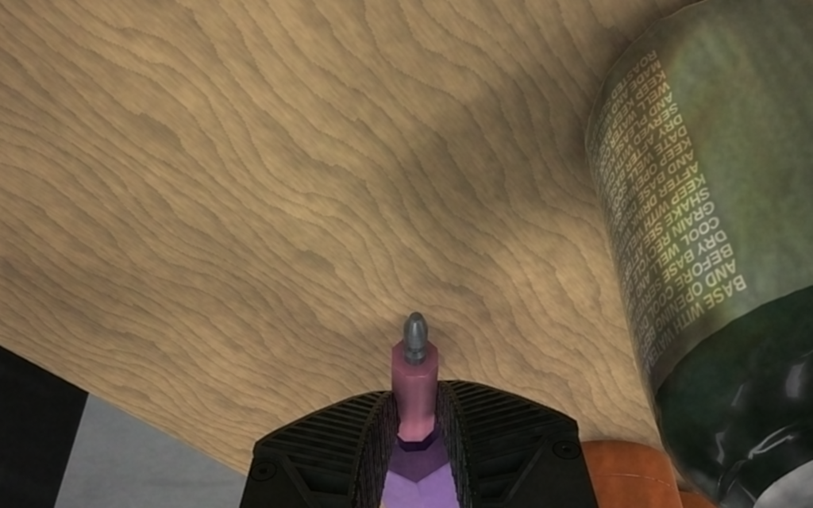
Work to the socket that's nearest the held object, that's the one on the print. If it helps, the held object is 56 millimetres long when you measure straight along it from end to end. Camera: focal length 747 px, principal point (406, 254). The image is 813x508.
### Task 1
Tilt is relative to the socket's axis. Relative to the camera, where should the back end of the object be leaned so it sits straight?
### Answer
Away from the camera
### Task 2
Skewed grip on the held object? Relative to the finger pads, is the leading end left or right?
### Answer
Left
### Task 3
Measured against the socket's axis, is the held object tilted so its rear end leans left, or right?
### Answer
Right
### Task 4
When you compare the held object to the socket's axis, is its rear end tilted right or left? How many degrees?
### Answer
Right, 8 deg
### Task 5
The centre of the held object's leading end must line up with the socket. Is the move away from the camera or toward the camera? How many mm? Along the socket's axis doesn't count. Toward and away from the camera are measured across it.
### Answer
Toward, 0.3 mm
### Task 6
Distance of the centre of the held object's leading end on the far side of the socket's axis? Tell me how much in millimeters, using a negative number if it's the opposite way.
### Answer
0.3
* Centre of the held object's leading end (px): (412, 422)
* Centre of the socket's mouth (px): (415, 429)
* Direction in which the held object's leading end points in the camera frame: [-0.01, 0.62, 0.78]
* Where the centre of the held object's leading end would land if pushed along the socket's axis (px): (414, 428)
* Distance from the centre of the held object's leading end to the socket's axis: 0.4 mm
